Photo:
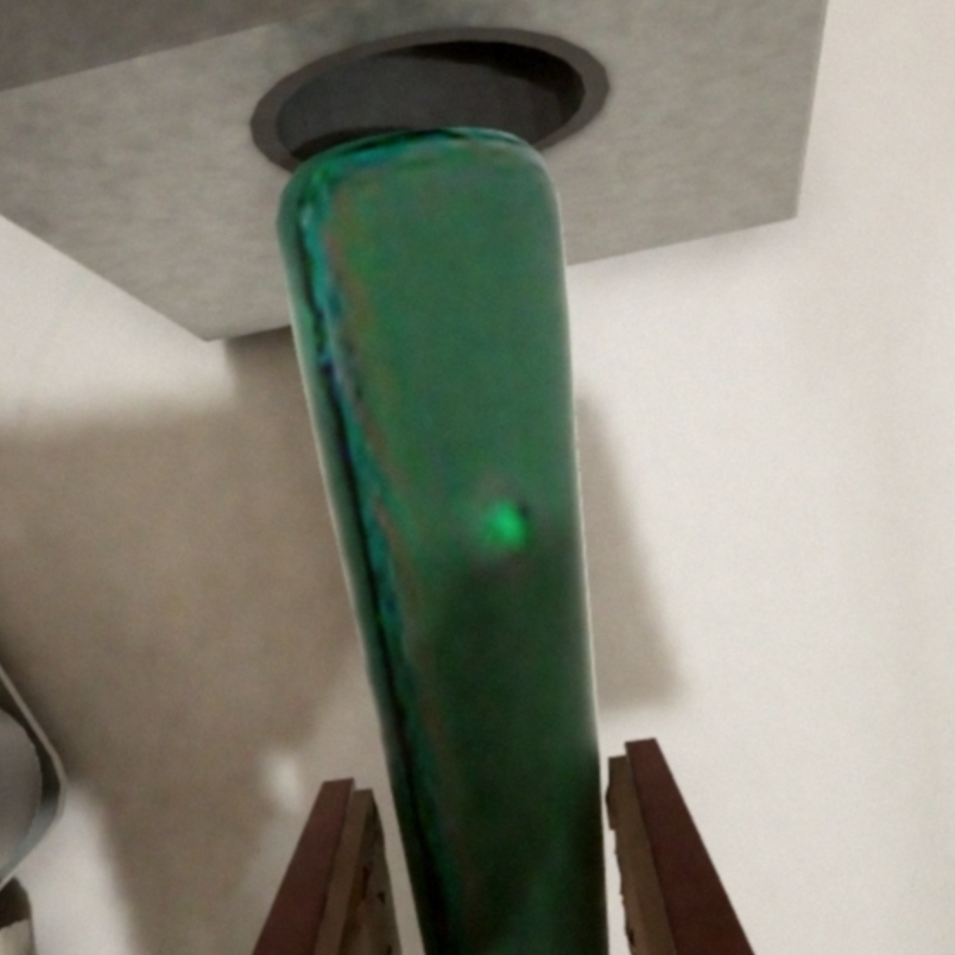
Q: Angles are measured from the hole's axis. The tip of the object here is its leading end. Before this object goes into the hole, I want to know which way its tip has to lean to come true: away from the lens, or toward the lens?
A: Away from the lens

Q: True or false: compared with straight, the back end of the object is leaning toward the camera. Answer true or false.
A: false

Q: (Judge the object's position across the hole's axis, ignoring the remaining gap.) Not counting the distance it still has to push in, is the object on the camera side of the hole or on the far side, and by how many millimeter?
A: On the far side, 2 mm.

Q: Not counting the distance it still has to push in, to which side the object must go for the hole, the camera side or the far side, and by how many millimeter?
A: To the camera side, 2 mm.

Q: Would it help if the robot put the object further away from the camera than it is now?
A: No

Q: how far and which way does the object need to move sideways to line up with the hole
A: 3 mm right
